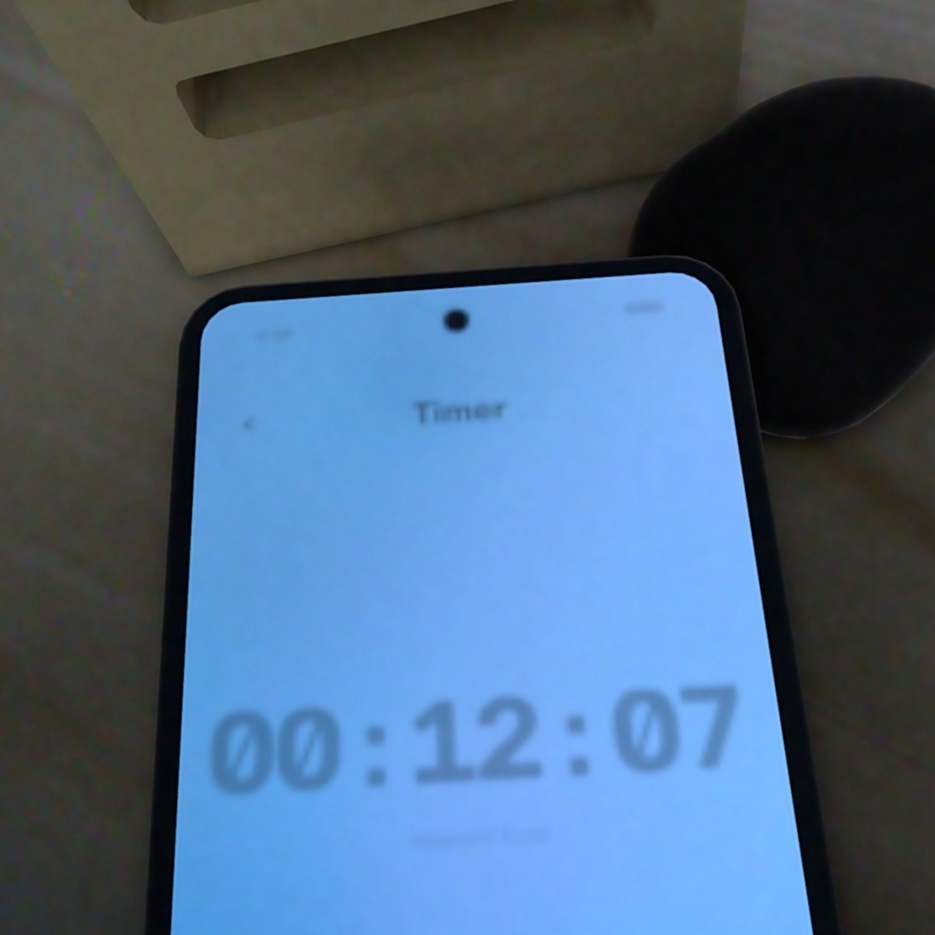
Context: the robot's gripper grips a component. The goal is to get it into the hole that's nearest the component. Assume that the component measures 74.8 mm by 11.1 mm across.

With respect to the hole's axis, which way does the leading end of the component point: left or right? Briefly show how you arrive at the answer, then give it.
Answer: Leading end at x=456, y=285
50 mm back along its center line: x=474, y=643
If it were straight, that would be at x=516, y=624
The difference has a component of 45.9 px left
At about 8.43 px/mm, that's 45.9 / 8.43 = 5.4 mm
Its back end leans asin(5.4 / 50) = 6° that way, so its leading end points right
Final answer: Right
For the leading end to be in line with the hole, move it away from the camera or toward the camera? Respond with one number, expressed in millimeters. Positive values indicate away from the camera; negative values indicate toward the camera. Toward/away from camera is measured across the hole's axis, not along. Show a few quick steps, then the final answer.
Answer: Leading end at x=456, y=285, hole at x=418, y=59
Gap along the axis ≈ 45.4 mm
Pushed straight in, it lands at x=416, y=62
Its miss has a component of 2.5 px away from the camera
Scale that way ≈ 5.21 px/mm
Offset = 2.5 / 5.21 = 0.5 mm
Final answer: -0.5
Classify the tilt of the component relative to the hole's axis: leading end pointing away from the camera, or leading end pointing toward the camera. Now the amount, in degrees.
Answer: Toward, 7°
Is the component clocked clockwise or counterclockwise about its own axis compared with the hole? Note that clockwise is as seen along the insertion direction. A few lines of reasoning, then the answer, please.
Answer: Across its leading end, its midline runs from x=219, y=302 to x=696, y=268
Matched to the hole, that would run from x=226, y=312 to x=699, y=256
So it's rolled about 5° clockwise
Final answer: Clockwise
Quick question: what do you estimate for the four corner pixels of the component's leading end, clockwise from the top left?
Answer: x=208, y=282, x=703, y=247, x=691, y=287, x=229, y=320
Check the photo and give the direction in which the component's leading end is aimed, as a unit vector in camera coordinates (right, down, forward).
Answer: [-0.05, -0.93, 0.35]
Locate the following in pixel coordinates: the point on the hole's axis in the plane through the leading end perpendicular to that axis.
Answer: x=457, y=282
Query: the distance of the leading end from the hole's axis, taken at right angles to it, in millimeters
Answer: 0.6 mm
